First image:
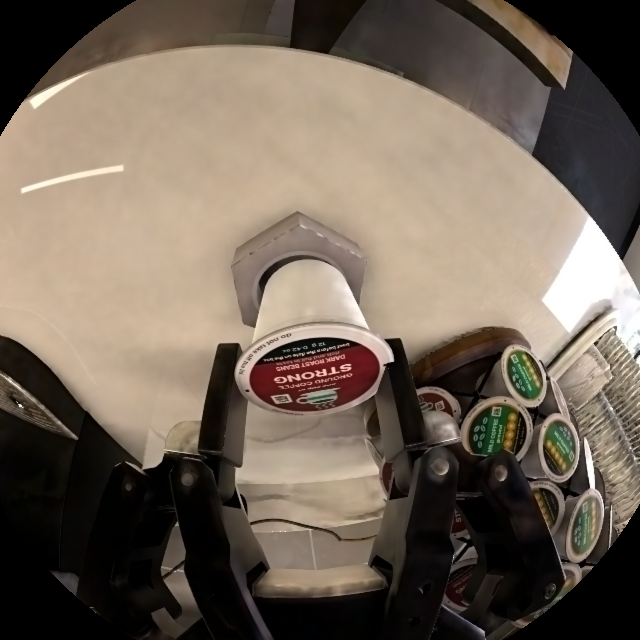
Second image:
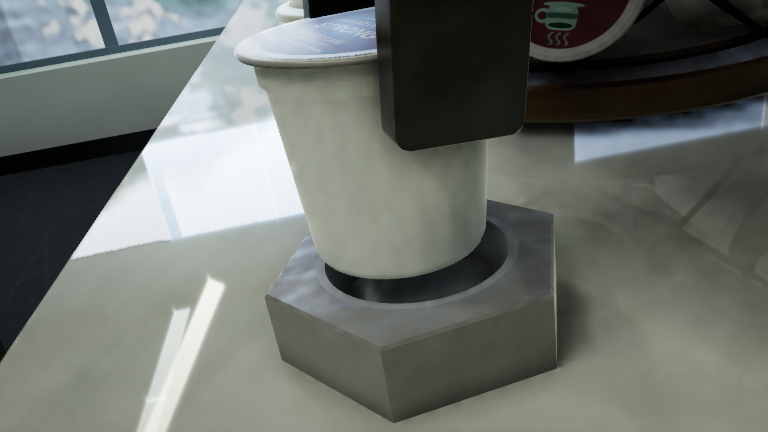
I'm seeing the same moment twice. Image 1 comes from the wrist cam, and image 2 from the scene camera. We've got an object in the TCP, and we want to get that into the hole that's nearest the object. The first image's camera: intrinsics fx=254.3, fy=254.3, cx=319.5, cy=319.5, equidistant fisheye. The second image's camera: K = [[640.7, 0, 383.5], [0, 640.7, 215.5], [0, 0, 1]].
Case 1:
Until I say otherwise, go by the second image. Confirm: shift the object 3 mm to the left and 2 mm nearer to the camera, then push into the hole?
Not yet. That move goes the wrong way. Move the object 3 mm to the right and 2 mm nearer to the camera. Then guide it straight in.
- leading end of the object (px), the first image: [305, 294]
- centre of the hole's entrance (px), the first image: [300, 294]
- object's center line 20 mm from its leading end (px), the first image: [309, 326]
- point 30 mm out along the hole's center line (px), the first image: [306, 344]
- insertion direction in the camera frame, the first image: [-0.13, -0.67, 0.73]
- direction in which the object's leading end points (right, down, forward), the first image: [-0.11, -0.68, 0.72]
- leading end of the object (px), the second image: [400, 236]
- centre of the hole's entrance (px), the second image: [415, 251]
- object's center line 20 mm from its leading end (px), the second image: [388, 149]
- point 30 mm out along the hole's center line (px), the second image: [395, 118]
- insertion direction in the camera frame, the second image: [0.15, 0.89, 0.43]
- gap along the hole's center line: 3 mm
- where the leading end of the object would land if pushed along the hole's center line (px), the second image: [402, 250]
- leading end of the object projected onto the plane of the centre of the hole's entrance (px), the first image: [305, 289]
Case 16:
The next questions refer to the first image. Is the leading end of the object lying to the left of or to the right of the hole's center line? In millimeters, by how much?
2 mm right
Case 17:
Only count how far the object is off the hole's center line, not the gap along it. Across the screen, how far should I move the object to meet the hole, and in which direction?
2 mm to the left
